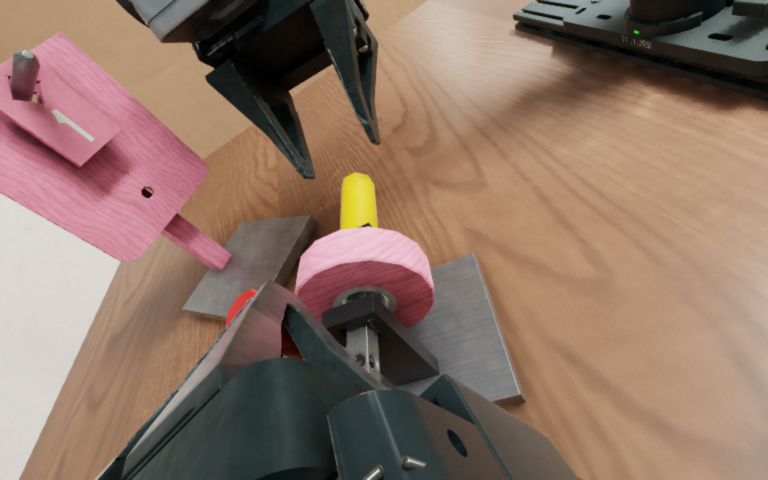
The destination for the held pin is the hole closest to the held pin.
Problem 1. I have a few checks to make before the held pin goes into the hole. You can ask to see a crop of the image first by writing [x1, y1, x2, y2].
[310, 300, 410, 400]
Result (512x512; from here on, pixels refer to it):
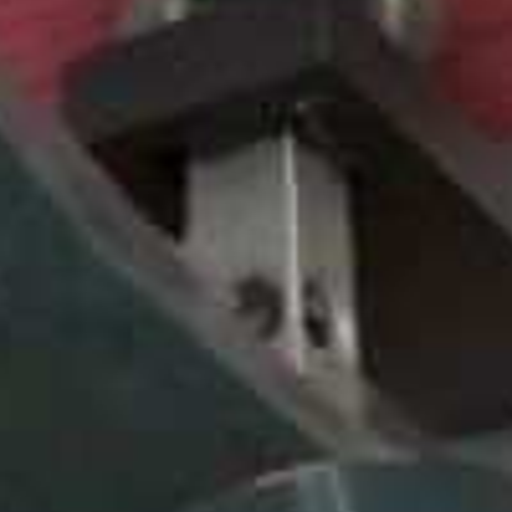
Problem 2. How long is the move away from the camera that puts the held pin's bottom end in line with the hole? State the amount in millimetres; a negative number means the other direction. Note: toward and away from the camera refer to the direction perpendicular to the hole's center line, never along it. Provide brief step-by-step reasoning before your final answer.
Leading end at (229, 305), hole at (240, 314)
Gap along the axis ≈ 2.7 mm
Pushed straight in, it lands at (246, 317)
Its miss has a component of 7.0 px closer to the camera
Scale that way ≈ 9.33 px/mm
Offset = 7.0 / 9.33 = 0.8 mm
Answer: 0.8
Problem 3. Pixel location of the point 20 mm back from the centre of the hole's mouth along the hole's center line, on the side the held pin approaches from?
(106, 218)
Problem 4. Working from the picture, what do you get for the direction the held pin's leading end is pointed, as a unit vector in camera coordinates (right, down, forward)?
[0.60, 0.50, 0.63]
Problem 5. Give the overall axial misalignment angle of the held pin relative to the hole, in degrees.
10°
